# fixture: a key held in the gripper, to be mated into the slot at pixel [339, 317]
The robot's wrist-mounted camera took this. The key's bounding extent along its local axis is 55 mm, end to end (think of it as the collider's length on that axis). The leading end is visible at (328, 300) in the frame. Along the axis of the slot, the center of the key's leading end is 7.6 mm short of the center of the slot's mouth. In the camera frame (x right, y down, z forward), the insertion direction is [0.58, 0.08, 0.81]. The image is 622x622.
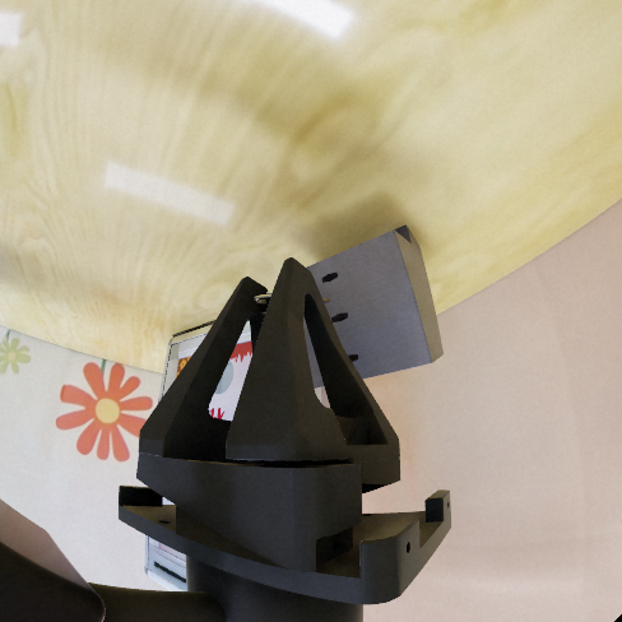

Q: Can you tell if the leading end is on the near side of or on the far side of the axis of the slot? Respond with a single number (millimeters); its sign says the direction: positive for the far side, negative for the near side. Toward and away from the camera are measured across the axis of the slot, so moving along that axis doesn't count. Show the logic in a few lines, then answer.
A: Leading end at (328, 300), slot at (339, 317)
Gap along the axis ≈ 7.6 mm
Pushed straight in, it lands at (335, 301)
Its miss has a component of 5.0 px to the far side
Scale that way ≈ 1.68 px/mm
Offset = 5.0 / 1.68 = 3.0 mm
Answer: 3.0
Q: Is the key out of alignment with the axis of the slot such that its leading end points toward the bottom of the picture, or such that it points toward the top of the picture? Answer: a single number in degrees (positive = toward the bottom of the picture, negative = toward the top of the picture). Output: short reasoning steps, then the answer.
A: Leading end at (328, 300)
50 mm back along its center line: (264, 301)
If it were straight, that would be at (263, 294)
The difference has a component of 7.2 px toward the bottom of the picture
At about 2.63 px/mm, that's 7.2 / 2.63 = 2.7 mm
Its back end leans asin(2.7 / 50) = 3° that way, so its leading end points toward the top of the picture
Answer: -3
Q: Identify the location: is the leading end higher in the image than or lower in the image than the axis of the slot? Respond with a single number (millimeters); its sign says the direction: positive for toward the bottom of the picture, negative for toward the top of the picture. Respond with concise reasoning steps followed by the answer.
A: Leading end at (328, 300), slot at (339, 317)
Gap along the axis ≈ 7.6 mm
Pushed straight in, it lands at (335, 301)
Its miss has a component of 15.7 px toward the top of the picture
Scale that way ≈ 1.9 px/mm
Offset = 15.7 / 1.9 = 8.3 mm
Answer: -8.3
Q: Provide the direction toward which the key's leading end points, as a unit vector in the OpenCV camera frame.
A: [0.57, 0.03, 0.82]
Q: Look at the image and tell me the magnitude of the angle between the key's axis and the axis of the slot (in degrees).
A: 3°
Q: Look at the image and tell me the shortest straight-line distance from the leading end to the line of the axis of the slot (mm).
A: 8.8 mm
